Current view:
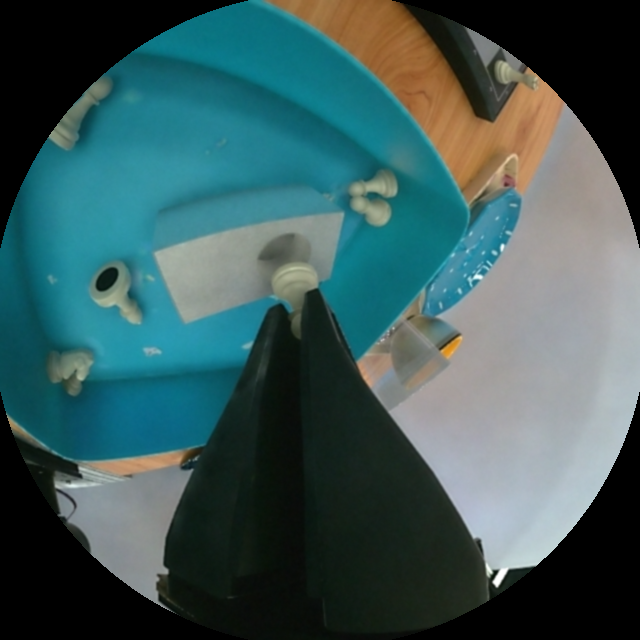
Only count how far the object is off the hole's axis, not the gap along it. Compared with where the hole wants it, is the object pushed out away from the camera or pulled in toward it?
Pushed out
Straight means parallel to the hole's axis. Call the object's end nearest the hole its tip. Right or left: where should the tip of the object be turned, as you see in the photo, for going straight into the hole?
left
